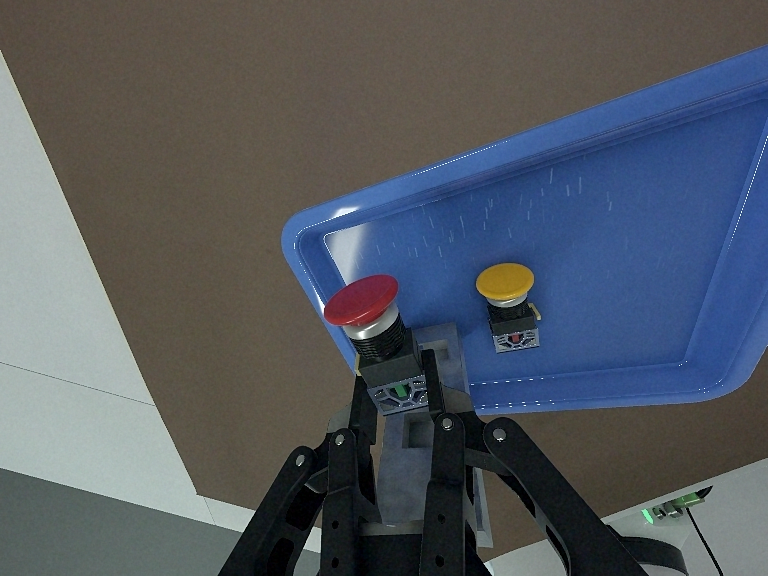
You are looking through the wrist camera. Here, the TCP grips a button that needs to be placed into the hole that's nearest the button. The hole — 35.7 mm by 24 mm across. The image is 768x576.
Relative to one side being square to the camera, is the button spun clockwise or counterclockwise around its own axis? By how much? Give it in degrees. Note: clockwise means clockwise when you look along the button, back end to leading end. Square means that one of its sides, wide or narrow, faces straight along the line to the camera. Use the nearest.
19 deg clockwise
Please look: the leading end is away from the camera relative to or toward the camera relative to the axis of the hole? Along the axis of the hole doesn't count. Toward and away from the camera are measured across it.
away
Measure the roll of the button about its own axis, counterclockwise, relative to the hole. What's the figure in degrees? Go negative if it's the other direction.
8
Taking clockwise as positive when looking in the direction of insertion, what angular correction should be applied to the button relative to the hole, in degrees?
8°
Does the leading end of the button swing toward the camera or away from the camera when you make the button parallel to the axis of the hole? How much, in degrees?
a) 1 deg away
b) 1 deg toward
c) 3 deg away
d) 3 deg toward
c
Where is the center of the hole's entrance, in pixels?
(428, 428)
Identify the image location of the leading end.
(410, 395)
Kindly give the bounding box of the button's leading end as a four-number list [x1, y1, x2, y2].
[383, 375, 440, 417]
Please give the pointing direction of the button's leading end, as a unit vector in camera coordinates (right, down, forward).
[0.37, 0.83, 0.42]
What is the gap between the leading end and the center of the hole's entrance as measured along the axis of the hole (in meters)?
0.0331
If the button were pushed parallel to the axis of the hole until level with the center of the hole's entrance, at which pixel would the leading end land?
(426, 425)
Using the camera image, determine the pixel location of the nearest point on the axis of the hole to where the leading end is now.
(412, 398)
